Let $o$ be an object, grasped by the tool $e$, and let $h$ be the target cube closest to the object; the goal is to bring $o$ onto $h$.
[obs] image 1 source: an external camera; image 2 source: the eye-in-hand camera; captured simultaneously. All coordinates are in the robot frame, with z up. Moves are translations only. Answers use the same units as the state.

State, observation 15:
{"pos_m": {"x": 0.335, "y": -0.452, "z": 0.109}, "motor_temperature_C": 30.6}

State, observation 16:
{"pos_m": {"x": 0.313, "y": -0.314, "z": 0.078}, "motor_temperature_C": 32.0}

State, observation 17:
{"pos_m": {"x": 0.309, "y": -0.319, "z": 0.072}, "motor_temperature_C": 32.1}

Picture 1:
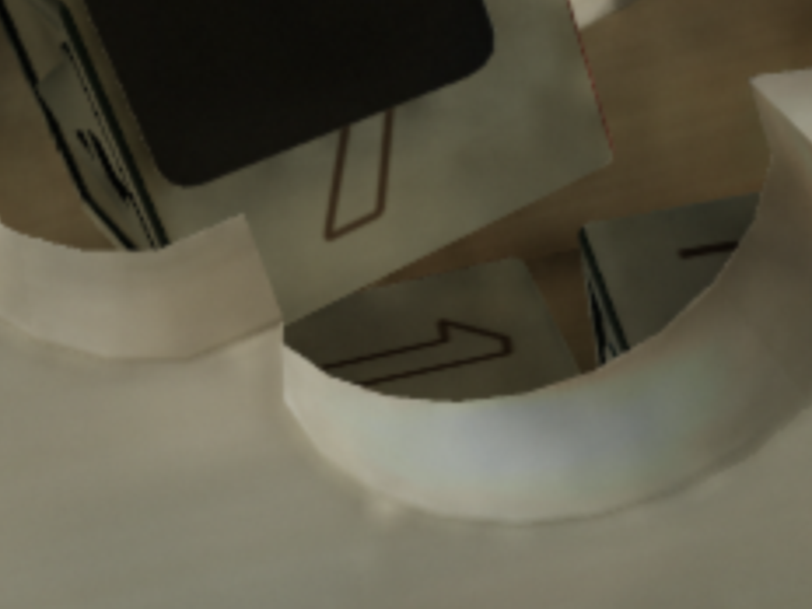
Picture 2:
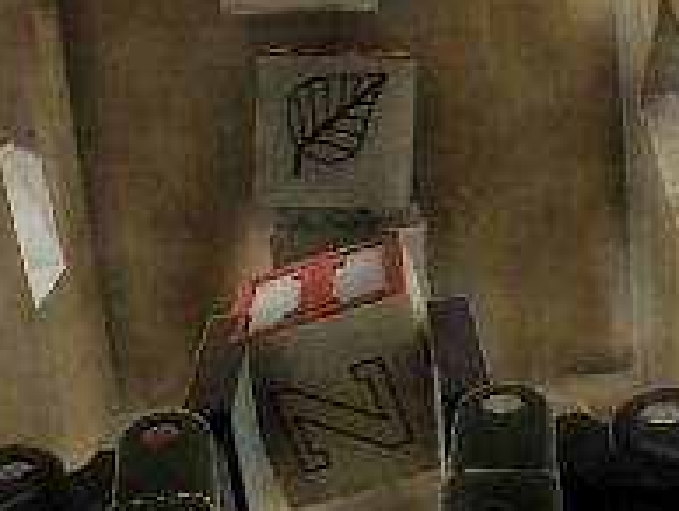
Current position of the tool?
{"x": 0.309, "y": -0.319, "z": 0.072}

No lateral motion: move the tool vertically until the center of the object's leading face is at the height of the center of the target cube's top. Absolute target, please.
{"x": 0.309, "y": -0.319, "z": 0.053}
